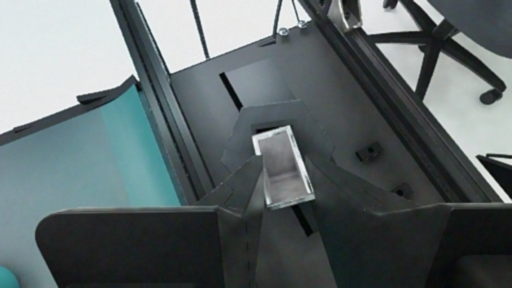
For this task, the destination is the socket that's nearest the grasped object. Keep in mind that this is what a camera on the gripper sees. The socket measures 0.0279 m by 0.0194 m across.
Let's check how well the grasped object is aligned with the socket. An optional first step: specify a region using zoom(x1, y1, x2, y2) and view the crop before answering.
zoom(220, 100, 340, 220)
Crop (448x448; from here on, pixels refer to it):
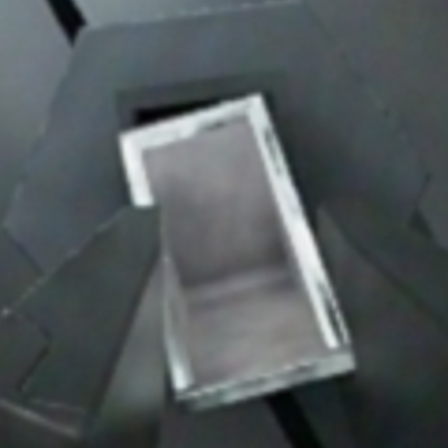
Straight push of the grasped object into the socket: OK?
No. Turn the grasped object 9° clockwise, as seen from its rear end. Then push it straight in.
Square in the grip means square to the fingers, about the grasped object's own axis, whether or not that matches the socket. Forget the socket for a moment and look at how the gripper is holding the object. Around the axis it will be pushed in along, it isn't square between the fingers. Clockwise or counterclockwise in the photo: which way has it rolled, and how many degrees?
counterclockwise, 15 degrees
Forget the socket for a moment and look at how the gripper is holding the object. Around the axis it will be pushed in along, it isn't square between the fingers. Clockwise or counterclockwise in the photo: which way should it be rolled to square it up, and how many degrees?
clockwise, 15 degrees
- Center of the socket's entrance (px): (214, 201)
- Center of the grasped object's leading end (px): (216, 210)
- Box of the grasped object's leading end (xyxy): [120, 92, 310, 323]
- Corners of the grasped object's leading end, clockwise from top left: (120, 132), (257, 92), (310, 287), (177, 323)
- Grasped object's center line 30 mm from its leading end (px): (233, 271)
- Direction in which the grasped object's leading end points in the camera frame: [0.03, -0.15, 0.99]
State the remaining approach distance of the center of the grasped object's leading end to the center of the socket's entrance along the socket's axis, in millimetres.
Can't tell exactly from nearly end-on: probably 0 to 7 mm. A side view would settle it.
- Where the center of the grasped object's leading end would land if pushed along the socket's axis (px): (214, 202)
